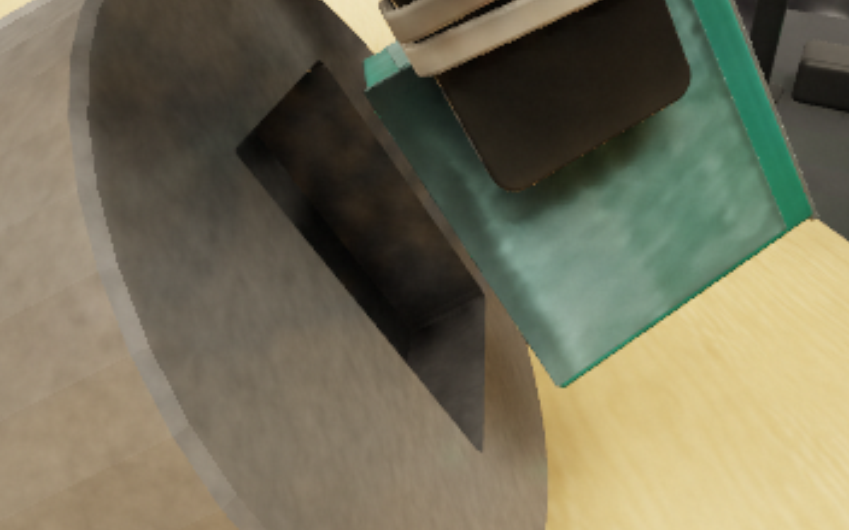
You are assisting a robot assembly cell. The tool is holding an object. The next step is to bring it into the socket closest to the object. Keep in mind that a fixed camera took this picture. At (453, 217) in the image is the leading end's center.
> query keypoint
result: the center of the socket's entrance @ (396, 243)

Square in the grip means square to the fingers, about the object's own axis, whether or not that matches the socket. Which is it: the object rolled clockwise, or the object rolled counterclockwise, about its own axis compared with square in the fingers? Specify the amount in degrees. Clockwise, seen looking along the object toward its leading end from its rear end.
Clockwise, 1 degree

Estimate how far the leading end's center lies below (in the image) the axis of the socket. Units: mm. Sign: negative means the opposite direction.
0.2

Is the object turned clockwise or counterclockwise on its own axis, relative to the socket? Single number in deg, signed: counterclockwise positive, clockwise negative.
-2

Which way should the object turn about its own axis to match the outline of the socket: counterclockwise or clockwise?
Counterclockwise

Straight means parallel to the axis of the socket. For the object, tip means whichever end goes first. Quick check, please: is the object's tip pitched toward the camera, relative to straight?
Yes

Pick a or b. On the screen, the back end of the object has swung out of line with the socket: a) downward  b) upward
b

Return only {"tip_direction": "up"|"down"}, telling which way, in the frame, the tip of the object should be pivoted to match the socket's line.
{"tip_direction": "up"}

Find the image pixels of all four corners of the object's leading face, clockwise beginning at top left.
(357, 59), (507, 291), (562, 396), (362, 92)

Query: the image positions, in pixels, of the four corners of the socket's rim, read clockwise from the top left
(319, 56), (485, 295), (483, 458), (233, 150)

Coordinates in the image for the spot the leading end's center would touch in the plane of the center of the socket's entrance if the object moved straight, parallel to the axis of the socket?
(396, 245)

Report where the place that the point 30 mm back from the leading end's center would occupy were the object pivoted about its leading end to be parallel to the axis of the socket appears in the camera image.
(681, 102)
